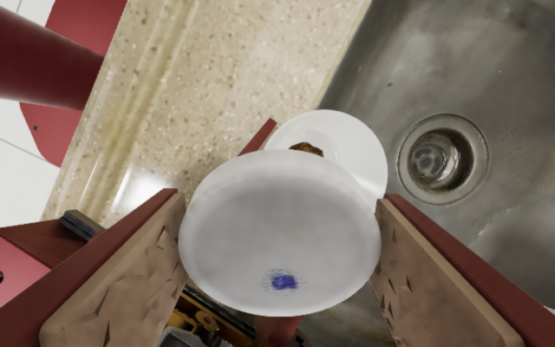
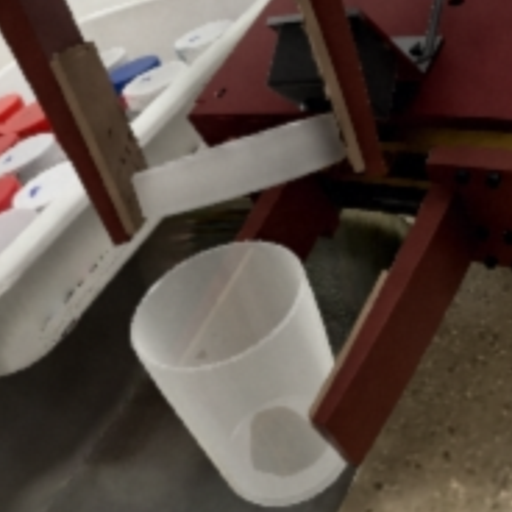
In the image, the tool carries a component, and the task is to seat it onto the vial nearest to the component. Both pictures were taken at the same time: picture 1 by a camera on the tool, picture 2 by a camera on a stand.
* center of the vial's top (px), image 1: [323, 176]
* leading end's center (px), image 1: [279, 229]
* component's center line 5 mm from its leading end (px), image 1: [279, 244]
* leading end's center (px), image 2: [245, 184]
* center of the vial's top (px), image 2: [214, 299]
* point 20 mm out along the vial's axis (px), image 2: [176, 224]
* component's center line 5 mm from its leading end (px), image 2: [237, 161]
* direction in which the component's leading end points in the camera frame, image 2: [0.33, 0.92, 0.20]
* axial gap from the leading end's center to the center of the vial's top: 18 mm
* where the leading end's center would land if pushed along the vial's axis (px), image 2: [274, 253]
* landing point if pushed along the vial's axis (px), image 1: [279, 210]
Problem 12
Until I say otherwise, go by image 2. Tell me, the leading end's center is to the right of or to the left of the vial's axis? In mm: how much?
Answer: right, 16 mm
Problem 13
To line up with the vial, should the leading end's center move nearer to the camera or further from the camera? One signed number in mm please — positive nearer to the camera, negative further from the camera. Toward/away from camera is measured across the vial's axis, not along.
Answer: +7
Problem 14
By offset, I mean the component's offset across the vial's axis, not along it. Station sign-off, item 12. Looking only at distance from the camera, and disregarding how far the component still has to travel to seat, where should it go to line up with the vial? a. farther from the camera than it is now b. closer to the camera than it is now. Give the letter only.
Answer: b
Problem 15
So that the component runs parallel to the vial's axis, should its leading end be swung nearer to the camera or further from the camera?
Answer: further
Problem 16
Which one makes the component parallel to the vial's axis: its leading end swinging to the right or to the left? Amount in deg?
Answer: right, 7°
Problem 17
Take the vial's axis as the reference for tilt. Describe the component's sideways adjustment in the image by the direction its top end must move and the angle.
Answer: Left, 7°
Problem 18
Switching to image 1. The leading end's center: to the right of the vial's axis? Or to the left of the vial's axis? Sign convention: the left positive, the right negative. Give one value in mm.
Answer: +13
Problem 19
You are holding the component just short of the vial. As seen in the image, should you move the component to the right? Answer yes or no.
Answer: Yes
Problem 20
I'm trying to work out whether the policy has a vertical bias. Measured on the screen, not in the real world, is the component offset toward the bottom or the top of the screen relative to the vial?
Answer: Bottom
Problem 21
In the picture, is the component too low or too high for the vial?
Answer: It's too low in the picture.
